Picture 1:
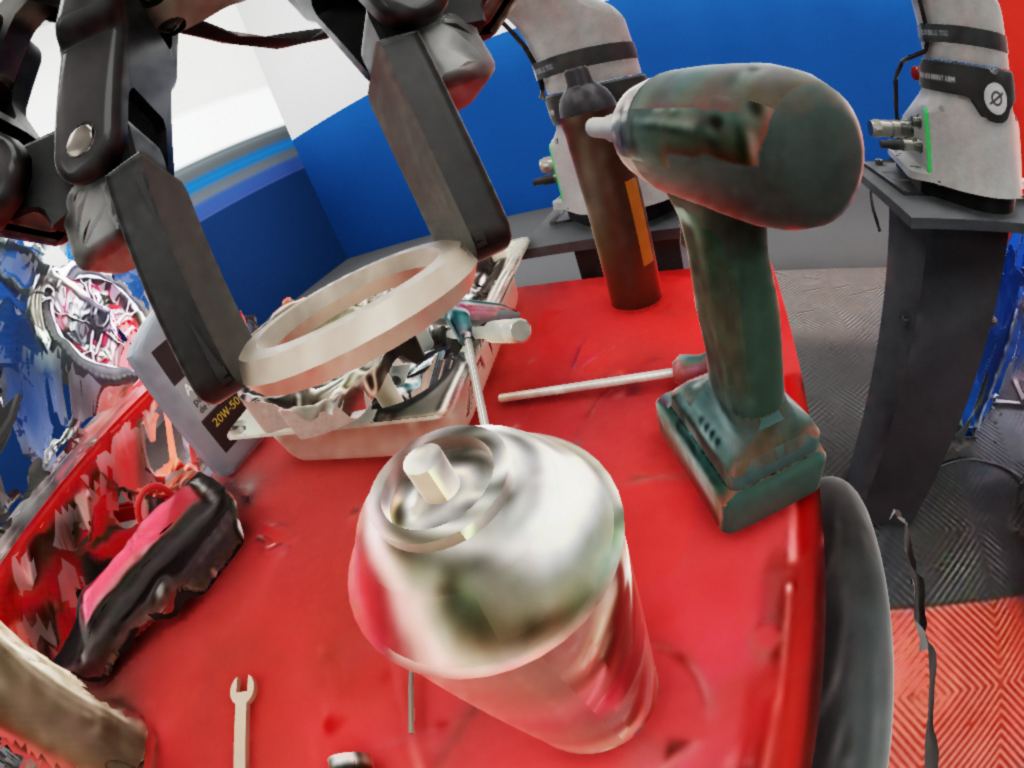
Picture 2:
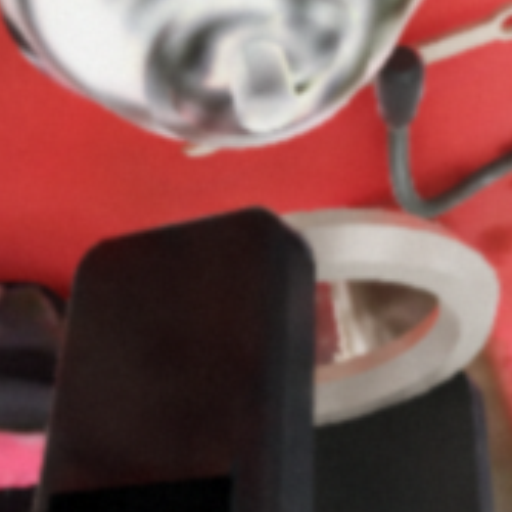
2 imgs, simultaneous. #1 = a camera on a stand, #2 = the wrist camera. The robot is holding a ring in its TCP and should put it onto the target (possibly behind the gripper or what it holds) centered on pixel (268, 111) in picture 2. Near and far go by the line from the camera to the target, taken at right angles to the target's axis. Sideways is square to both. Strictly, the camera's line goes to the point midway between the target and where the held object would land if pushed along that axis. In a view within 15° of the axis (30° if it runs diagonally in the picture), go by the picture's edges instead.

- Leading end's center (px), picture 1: (360, 323)
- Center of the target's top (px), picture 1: (422, 458)
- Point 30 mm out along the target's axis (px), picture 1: (339, 321)
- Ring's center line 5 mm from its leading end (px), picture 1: (346, 295)
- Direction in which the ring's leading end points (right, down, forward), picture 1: [0.33, 0.81, 0.48]
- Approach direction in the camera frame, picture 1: [0.32, 0.77, 0.55]
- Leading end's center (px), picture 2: (301, 306)
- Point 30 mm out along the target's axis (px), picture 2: (327, 330)
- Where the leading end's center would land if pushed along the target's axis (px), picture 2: (250, 105)
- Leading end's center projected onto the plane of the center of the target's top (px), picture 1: (432, 448)
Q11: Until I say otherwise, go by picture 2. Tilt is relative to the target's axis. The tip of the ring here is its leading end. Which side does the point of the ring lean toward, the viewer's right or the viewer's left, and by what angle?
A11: The viewer's right, 5°
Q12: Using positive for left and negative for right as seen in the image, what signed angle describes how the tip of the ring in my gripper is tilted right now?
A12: -5°
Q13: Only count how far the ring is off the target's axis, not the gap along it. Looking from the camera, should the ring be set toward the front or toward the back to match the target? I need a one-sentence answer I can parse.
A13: It should be set toward the back.
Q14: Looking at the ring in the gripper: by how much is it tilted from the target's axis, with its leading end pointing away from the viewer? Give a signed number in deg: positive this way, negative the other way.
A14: 0
